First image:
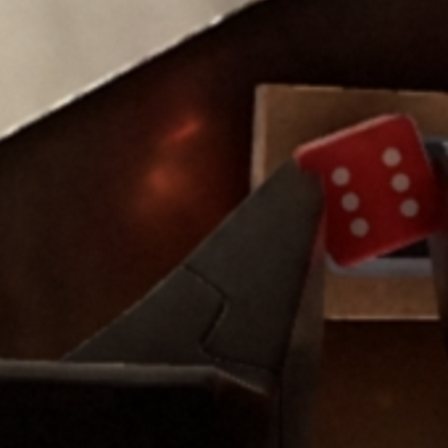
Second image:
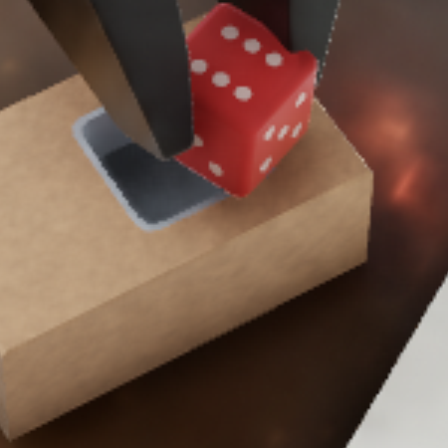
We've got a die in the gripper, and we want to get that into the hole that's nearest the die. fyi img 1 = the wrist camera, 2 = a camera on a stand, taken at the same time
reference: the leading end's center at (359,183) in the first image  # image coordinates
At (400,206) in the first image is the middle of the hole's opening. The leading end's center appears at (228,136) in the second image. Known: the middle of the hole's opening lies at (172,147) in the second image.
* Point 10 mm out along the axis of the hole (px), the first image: (418,215)
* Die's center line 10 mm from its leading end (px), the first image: (370,189)
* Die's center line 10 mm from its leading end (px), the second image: (234,84)
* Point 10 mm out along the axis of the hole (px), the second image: (172,95)
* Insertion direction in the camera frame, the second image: [0.02, 0.54, 0.84]
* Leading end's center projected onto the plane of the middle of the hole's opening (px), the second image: (228,143)
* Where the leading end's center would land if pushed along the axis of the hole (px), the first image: (357,182)
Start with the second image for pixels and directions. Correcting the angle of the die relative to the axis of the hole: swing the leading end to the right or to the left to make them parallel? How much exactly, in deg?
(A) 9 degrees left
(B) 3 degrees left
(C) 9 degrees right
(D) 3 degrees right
D
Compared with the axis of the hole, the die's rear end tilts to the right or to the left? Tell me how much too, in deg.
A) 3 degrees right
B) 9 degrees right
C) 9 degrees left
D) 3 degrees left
A
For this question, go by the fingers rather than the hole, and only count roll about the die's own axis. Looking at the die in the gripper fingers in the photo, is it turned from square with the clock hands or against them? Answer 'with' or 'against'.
against
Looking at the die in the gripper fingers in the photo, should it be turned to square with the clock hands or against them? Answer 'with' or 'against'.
with
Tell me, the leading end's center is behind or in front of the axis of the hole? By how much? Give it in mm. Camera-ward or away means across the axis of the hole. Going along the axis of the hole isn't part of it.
Behind, 0.6 mm
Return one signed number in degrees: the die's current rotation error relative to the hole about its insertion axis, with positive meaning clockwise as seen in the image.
-23
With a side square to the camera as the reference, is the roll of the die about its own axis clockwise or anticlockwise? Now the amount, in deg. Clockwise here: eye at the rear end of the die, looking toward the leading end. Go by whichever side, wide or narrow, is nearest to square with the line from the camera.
Clockwise, 31 degrees
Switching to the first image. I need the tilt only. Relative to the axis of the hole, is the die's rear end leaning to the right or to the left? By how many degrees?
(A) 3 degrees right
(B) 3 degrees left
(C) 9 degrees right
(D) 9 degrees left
B
